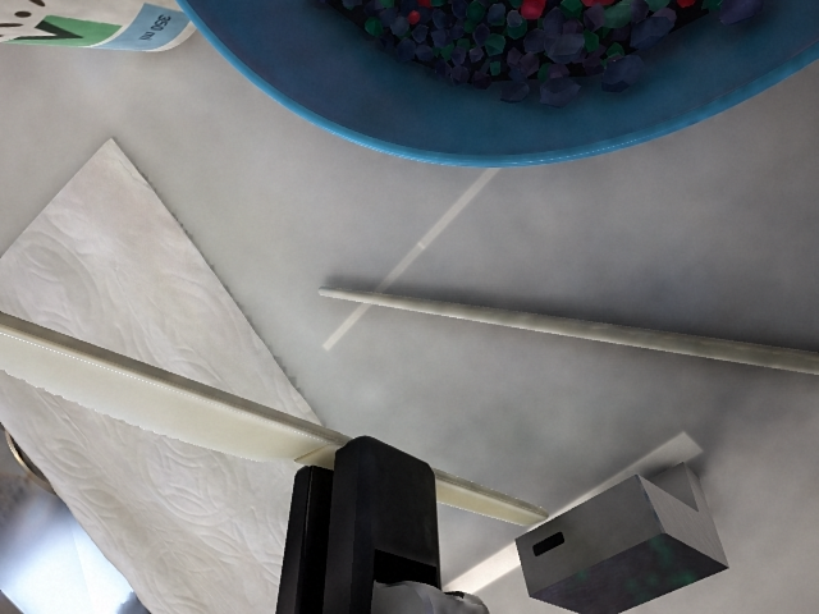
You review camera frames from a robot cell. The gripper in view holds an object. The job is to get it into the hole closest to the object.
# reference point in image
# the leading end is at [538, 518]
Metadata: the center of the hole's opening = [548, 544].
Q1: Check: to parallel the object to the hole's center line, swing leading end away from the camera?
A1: No
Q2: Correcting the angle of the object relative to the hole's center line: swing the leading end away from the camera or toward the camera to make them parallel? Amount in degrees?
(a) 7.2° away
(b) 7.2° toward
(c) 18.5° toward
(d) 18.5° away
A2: b
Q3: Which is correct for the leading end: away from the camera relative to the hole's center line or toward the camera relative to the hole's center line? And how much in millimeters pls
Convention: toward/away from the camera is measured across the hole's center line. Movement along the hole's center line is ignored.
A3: Away, 5.3 mm
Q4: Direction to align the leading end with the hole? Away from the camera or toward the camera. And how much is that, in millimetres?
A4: Toward, 5.3 mm
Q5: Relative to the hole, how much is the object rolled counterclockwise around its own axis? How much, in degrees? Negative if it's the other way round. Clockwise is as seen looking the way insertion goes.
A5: -6.3
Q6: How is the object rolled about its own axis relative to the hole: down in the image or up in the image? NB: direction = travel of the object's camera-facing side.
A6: Down
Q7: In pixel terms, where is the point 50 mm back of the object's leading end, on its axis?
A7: [424, 482]
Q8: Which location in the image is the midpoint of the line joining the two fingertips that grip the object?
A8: [367, 465]
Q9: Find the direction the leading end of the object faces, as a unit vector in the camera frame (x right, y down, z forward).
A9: [0.68, 0.42, 0.60]
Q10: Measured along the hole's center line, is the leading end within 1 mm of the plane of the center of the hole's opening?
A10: Yes
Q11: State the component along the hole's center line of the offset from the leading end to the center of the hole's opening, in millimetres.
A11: 0.7 mm
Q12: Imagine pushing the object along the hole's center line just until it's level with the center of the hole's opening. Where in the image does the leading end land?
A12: [539, 519]
